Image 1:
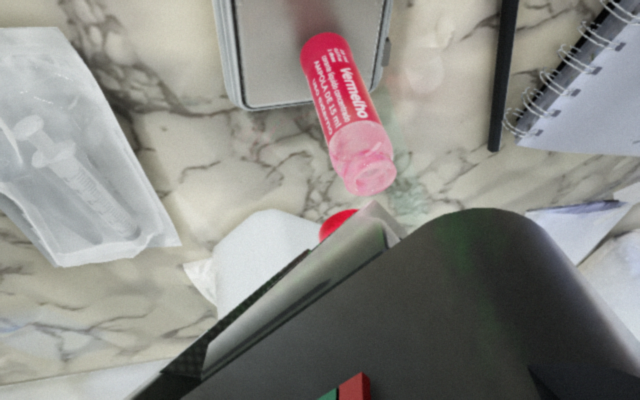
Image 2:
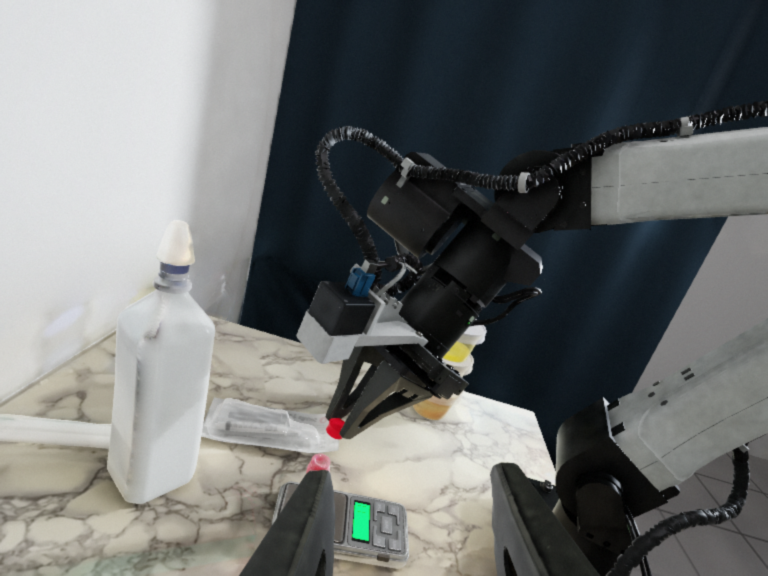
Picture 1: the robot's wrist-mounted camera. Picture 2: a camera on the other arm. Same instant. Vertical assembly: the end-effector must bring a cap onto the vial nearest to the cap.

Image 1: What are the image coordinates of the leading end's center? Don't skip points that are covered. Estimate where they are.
[349, 232]

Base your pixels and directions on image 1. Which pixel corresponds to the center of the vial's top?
[371, 180]

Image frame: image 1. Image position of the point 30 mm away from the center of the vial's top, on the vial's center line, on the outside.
[404, 270]

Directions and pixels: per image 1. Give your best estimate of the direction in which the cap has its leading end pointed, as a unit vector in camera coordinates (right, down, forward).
[-0.15, -0.62, 0.77]

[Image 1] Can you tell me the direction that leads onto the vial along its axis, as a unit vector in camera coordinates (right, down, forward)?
[-0.22, -0.78, 0.58]

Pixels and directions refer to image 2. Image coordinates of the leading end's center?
[334, 432]

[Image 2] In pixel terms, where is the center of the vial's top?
[321, 460]

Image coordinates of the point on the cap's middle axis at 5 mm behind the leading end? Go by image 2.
[337, 428]

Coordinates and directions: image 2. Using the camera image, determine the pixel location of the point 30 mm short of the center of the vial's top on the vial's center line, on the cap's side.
[329, 431]

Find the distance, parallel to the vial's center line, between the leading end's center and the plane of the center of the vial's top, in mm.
19 mm

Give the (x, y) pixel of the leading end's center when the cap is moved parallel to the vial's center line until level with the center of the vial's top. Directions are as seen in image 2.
[329, 450]

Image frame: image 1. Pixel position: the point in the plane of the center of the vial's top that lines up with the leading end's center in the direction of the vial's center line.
[331, 175]

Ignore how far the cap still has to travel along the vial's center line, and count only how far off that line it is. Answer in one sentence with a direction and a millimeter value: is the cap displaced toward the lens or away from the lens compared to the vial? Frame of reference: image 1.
It is displaced 9 mm toward the lens.

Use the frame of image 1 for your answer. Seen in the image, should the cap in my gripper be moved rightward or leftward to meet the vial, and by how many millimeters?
Rightward, 10 mm

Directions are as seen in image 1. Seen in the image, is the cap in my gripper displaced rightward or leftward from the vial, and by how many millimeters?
Leftward, 10 mm

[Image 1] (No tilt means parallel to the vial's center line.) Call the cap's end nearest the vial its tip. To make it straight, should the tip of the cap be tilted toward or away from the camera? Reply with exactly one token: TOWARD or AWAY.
TOWARD

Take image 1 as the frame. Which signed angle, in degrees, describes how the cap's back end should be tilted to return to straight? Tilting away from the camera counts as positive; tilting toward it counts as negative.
+15°

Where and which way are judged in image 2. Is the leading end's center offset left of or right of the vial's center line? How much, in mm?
right, 4 mm

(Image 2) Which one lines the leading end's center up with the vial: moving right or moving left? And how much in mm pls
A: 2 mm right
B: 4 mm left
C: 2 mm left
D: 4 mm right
B
